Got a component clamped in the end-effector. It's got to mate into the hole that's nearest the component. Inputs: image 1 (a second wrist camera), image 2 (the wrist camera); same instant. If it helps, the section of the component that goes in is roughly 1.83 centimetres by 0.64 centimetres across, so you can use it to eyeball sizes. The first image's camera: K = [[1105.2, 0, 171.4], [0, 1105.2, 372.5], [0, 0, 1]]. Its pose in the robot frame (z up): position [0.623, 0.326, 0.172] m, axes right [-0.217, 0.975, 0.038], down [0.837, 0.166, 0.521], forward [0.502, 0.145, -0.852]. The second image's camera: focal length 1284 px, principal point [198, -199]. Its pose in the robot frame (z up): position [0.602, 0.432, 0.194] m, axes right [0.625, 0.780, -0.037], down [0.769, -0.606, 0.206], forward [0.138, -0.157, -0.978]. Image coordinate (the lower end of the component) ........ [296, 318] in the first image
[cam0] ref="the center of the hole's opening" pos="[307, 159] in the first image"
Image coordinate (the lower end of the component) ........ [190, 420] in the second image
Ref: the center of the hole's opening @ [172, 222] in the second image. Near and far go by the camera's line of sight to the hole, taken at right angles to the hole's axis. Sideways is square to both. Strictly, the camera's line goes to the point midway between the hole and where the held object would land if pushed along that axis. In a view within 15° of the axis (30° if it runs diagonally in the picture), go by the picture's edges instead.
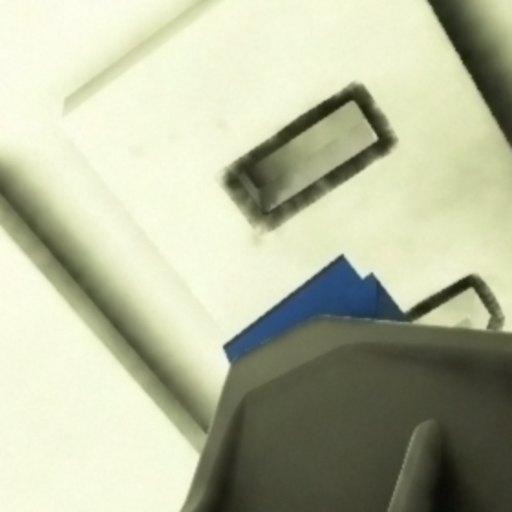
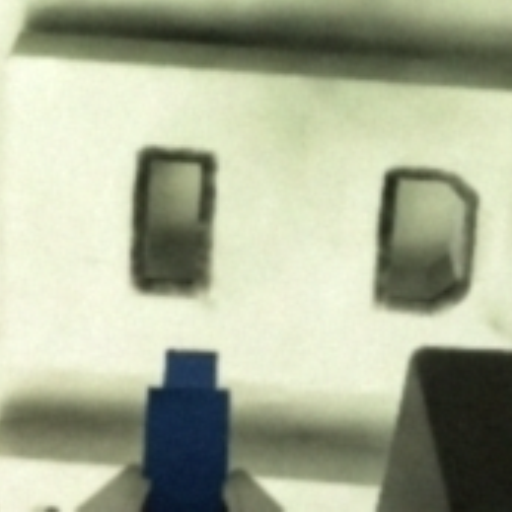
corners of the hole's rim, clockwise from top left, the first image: [235, 177], [353, 98], [380, 141], [264, 217]
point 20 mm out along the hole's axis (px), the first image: [330, 216]
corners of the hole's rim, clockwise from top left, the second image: [149, 159], [202, 163], [194, 284], [142, 280]
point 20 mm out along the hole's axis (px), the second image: [163, 303]
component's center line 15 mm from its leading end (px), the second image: [186, 496]
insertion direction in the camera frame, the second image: [0.04, -0.21, 0.98]
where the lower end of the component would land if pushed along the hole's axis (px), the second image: [199, 283]
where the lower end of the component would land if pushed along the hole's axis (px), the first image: [268, 220]

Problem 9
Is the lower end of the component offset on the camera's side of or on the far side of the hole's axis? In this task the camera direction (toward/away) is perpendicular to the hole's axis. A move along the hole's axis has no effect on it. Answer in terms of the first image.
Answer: far side

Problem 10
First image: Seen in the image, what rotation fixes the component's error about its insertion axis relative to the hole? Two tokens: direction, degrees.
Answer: clockwise 3

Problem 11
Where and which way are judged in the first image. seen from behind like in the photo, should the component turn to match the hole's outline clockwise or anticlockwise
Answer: clockwise

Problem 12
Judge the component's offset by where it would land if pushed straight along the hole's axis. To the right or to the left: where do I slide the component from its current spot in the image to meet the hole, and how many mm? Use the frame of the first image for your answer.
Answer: To the right, 8.0 mm

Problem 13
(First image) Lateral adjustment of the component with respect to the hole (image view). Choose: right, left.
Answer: Right

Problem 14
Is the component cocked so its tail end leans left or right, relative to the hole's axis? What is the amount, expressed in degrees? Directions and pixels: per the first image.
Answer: right, 7°

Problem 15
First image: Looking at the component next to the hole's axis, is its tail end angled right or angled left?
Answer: right
